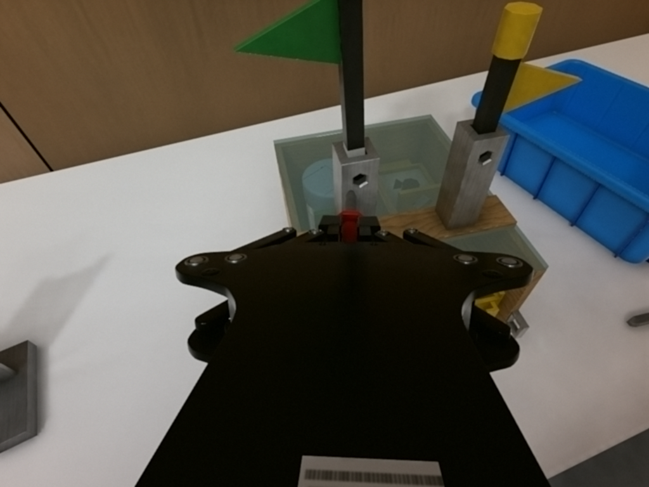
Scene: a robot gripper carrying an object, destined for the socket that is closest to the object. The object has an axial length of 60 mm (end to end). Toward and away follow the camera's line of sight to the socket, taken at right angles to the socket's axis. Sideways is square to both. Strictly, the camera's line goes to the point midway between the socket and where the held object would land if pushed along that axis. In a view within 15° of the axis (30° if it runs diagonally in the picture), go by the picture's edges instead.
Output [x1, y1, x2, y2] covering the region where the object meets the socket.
[310, 150, 410, 250]
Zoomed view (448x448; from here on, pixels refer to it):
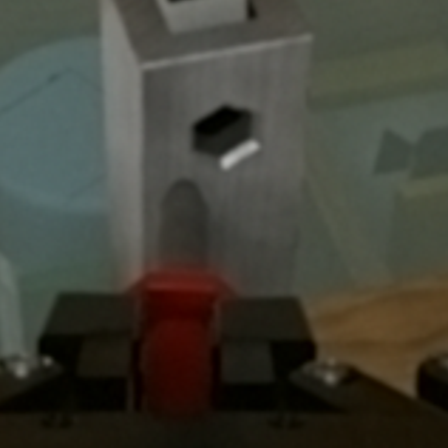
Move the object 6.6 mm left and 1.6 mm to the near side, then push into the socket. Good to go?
Not yet. That move goes the wrong way. Tilt the object's tail end 12.2° right and 13.5° to the far side, pivoting on its leading end. Shift the object 6.6 mm right and 1.6 mm to the near side. Then guide it straight in.
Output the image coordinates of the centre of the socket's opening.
(224, 136)
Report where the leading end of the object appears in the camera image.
(184, 189)
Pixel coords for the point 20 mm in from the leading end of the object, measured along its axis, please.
(180, 292)
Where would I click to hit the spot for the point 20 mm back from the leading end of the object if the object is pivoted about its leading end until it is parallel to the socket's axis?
(231, 310)
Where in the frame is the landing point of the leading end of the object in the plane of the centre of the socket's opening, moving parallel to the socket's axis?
(175, 168)
